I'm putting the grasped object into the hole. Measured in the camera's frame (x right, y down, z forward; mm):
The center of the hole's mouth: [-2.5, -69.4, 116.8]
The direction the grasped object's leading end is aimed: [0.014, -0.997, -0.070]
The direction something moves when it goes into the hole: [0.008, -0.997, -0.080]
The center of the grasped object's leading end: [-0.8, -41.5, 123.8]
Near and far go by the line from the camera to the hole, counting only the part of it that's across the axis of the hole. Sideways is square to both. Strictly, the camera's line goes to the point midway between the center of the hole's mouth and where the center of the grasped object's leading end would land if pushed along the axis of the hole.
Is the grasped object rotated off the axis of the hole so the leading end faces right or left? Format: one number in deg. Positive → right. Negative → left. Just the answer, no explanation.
0.4
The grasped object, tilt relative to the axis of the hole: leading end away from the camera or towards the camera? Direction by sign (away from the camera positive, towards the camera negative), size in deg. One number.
0.6
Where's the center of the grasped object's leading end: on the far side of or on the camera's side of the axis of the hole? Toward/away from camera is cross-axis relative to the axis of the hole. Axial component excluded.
far side
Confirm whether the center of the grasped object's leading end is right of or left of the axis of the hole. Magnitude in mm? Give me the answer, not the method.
2.0 mm right
